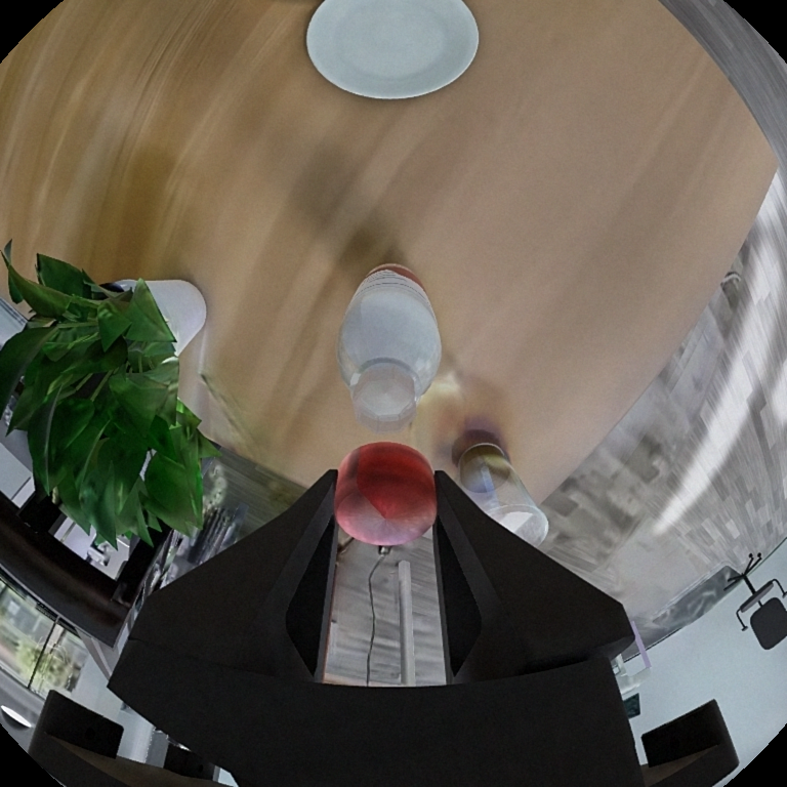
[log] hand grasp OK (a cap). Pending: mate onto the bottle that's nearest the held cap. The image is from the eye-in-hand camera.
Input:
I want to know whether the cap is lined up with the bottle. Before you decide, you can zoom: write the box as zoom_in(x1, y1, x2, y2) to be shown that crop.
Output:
zoom_in(290, 330, 500, 540)
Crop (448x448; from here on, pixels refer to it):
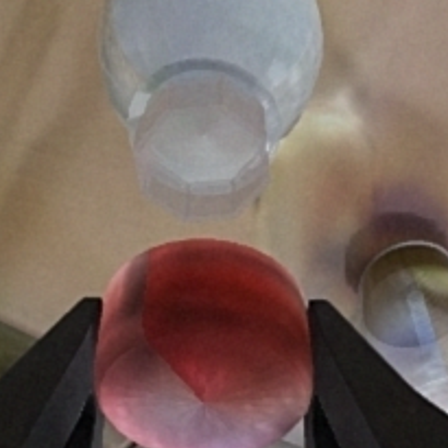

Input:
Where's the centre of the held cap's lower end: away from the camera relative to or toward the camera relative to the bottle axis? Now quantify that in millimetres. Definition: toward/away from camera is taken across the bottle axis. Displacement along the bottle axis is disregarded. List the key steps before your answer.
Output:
Leading end at (205, 317), bottle at (201, 166)
Gap along the axis ≈ 34.6 mm
Pushed straight on, it lands at (209, 197)
Its miss has a component of 30.8 px away from the camera
Scale that way ≈ 4.41 px/mm
Offset = 30.8 / 4.41 = 7.0 mm
=> away, 7.0 mm

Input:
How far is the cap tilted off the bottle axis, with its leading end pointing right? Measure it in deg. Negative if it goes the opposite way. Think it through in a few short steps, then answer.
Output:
Leading end at (205, 317)
10 mm back along its center line: (204, 365)
If it were straight, that would be at (203, 362)
The difference has a component of 1.4 px right
At about 6.8 px/mm, that's 1.4 / 6.8 = 0.2 mm
Its back end leans asin(0.2 / 10) = 1° that way, so its leading end points left
=> -1

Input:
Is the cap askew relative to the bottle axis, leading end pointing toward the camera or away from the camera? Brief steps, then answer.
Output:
Leading end at (205, 317)
10 mm back along its center line: (204, 365)
If it were straight, that would be at (203, 362)
The difference has a component of 2.8 px away from the camera
At about 4.68 px/mm, that's 2.8 / 4.68 = 0.6 mm
Its back end leans asin(0.6 / 10) = 3° that way, so its leading end points toward the camera
=> toward
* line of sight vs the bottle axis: 31°
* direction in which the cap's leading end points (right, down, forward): [-0.01, -0.53, 0.85]
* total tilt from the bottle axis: 4°
